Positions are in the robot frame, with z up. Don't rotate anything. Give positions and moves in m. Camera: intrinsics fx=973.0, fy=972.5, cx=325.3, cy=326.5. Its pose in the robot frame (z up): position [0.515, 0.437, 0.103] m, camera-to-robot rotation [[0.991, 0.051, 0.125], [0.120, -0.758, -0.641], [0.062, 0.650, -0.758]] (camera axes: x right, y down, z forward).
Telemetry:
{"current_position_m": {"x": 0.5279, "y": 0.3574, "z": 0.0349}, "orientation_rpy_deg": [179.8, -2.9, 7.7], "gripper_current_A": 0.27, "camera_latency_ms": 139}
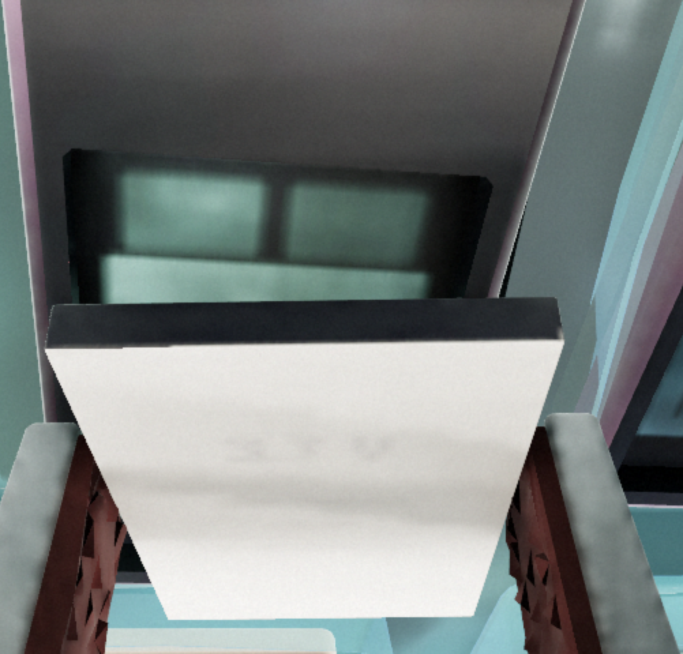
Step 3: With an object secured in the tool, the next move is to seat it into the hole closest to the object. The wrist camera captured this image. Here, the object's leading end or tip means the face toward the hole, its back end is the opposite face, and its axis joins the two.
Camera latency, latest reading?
139 ms
